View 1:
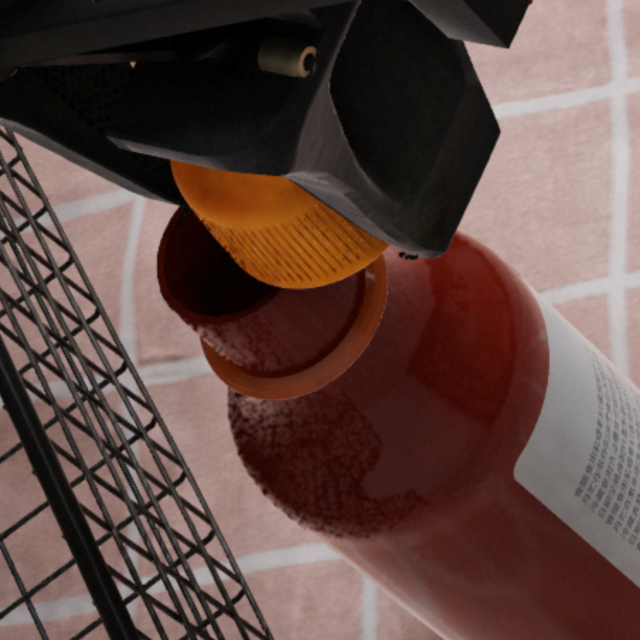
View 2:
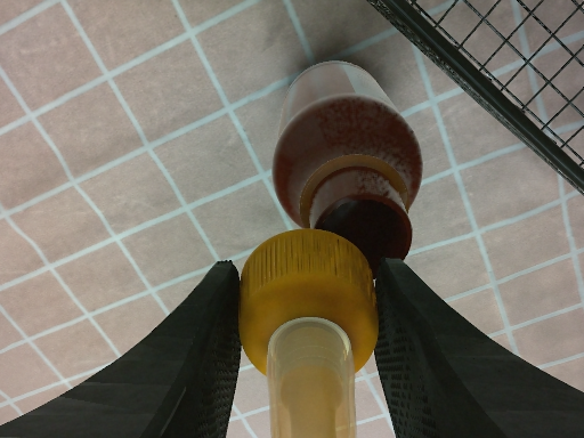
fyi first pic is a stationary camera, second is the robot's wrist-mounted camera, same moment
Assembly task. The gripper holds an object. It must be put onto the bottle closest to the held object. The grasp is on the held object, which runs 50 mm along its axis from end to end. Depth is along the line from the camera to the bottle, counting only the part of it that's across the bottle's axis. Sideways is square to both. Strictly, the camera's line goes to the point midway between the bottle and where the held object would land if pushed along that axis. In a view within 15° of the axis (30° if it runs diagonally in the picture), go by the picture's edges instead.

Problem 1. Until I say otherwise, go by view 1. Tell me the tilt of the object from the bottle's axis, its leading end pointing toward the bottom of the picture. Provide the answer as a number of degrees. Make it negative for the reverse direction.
+1
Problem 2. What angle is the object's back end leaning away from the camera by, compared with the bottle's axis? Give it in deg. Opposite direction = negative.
+1
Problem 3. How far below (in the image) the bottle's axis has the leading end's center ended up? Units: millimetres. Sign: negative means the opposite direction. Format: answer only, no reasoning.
-15
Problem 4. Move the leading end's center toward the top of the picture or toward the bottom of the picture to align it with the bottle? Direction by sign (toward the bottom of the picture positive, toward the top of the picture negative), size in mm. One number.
+15
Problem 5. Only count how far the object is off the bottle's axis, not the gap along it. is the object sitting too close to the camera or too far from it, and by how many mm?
too close to the camera, 8 mm
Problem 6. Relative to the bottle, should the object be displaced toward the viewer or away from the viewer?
Away from the viewer
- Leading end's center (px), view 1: (324, 184)
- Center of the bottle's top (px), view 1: (230, 246)
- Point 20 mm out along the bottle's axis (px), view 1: (162, 185)
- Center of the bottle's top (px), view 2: (362, 239)
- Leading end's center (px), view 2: (306, 285)
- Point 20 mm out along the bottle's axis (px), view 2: (373, 286)
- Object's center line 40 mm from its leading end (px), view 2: (310, 422)
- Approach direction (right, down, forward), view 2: [0.02, -0.44, 0.90]
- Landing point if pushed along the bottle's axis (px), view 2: (306, 276)
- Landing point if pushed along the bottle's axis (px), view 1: (337, 196)
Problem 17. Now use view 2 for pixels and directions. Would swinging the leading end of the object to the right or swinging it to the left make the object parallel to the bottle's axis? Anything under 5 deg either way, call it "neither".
neither
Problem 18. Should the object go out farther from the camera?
No
